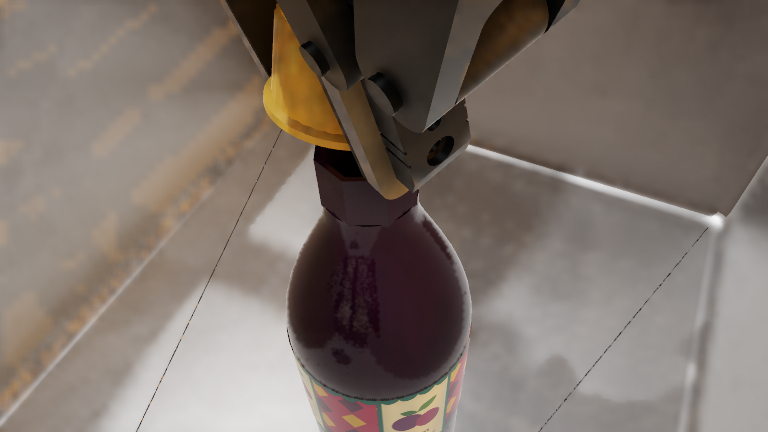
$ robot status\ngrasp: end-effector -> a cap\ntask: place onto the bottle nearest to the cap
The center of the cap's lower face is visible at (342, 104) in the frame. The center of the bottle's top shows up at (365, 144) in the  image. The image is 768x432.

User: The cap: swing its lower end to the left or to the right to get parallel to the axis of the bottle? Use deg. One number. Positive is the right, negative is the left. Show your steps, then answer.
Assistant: Lower end at (342, 104)
10 mm back along its center line: (347, 62)
If it were straight, that would be at (337, 65)
The difference has a component of 10.4 px to the right
At about 4.98 px/mm, that's 10.4 / 4.98 = 2.1 mm
Its back end leans asin(2.1 / 10) = 12° that way, so its lower end points to the left
So: 12

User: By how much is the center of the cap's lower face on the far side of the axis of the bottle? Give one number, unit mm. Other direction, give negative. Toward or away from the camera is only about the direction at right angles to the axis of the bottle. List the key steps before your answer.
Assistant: Lower end at (342, 104), bottle at (365, 144)
Gap along the axis ≈ 15.5 mm
Pushed straight on, it lands at (348, 157)
Its miss has a component of 11.5 px nearer to the camera
Scale that way ≈ 2.93 px/mm
Offset = 11.5 / 2.93 = 3.9 mm
So: -3.9

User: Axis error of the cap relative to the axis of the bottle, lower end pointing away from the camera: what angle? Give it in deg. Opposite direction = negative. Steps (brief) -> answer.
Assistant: Lower end at (342, 104)
10 mm back along its center line: (347, 62)
If it were straight, that would be at (337, 65)
The difference has a component of 3.7 px further from the camera
At about 2.96 px/mm, that's 3.7 / 2.96 = 1.2 mm
Its back end leans asin(1.2 / 10) = 7° that way, so its lower end points nearer to the camera
So: -7

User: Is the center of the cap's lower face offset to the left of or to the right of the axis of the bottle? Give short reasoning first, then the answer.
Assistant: Lower end at (342, 104), bottle at (365, 144)
Gap along the axis ≈ 15.5 mm
Pushed straight on, it lands at (348, 157)
Its miss has a component of 19.1 px to the left
Scale that way ≈ 4.24 px/mm
Offset = 19.1 / 4.24 = 4.5 mm
So: left
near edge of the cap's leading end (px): (347, 150)
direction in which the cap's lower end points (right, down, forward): [-0.16, 0.74, 0.66]
